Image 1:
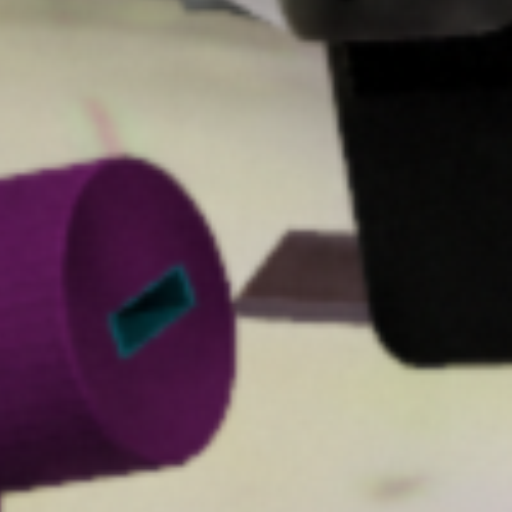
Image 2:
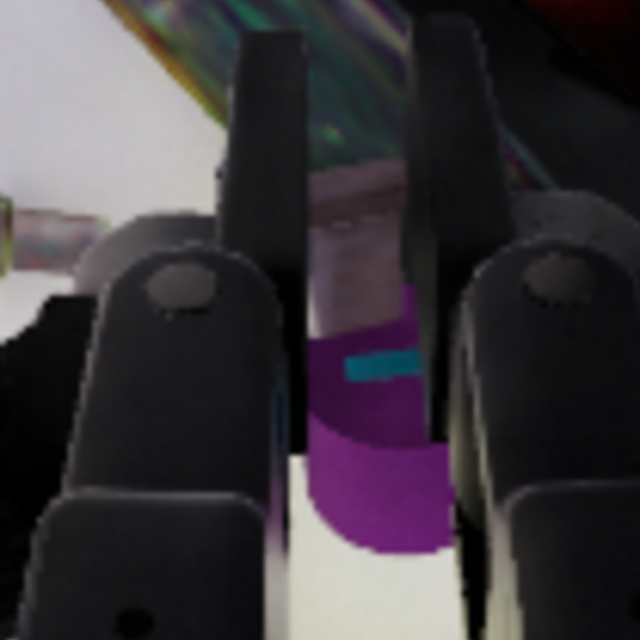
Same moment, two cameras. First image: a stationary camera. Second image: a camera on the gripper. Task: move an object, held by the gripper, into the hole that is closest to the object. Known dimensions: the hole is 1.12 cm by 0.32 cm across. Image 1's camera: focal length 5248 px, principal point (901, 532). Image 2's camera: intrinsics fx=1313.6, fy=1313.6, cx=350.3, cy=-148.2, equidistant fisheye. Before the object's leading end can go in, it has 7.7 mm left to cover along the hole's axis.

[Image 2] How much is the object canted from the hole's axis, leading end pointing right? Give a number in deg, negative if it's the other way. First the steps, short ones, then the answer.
Leading end at (356, 326)
20 mm back along its center line: (351, 172)
If it were straight, that would be at (348, 197)
The difference has a component of 3.4 px right
At about 9.98 px/mm, that's 3.4 / 9.98 = 0.3 mm
Its tail end leans asin(0.3 / 20) = 1° that way, so its leading end points left
Answer: -1
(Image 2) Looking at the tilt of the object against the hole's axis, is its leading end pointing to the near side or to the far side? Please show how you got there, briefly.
Leading end at (356, 326)
20 mm back along its center line: (351, 172)
If it were straight, that would be at (348, 197)
The difference has a component of 27.0 px to the far side
At about 6.81 px/mm, that's 27.0 / 6.81 = 4.0 mm
Its tail end leans asin(4.0 / 20) = 12° that way, so its leading end points to the near side
Answer: near side
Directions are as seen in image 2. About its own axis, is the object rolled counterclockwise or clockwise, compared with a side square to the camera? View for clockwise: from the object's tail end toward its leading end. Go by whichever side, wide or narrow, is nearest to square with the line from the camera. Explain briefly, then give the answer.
Across its leading end, its midline runs from (313, 336) to (399, 315)
Square to the camera, that would run from (310, 327) to (402, 324)
So it's rolled about 19° counterclockwise
Answer: counterclockwise
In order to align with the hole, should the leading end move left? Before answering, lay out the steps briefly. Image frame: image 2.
Leading end at (356, 326), hole at (402, 362)
Gap along the axis ≈ 7.7 mm
Pushed straight in, it lands at (359, 369)
Its miss has a component of 43.3 px left
Scale that way ≈ 8.85 px/mm
Offset = 43.3 / 8.85 = 4.9 mm
Answer: no
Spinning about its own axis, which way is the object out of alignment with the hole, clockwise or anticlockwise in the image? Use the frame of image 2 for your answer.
It's out anticlockwise.
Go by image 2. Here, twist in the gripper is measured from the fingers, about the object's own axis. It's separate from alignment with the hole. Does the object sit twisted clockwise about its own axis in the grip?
no
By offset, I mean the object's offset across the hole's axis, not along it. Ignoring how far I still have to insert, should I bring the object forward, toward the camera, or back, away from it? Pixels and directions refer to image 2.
I should bring it back.
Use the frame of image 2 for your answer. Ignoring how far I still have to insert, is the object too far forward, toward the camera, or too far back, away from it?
It's too far forward.
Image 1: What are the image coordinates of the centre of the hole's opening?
(152, 310)
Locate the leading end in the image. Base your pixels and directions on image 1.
(261, 272)
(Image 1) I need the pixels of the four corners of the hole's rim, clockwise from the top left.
(112, 317), (178, 268), (190, 304), (125, 354)
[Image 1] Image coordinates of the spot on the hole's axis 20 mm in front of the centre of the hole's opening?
(367, 273)
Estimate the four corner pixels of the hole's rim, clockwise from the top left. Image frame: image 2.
(351, 358), (448, 346), (453, 367), (355, 379)
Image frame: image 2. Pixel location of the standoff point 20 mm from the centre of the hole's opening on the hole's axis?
(399, 243)
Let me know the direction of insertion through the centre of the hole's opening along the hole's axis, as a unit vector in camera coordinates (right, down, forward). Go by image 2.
[0.04, 0.87, 0.49]
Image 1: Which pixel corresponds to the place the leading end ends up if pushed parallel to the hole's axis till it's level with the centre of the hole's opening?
(180, 287)
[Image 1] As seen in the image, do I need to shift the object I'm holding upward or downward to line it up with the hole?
downward
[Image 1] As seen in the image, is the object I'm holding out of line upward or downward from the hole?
upward
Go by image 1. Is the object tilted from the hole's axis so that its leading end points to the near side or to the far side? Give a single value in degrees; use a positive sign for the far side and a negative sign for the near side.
-1
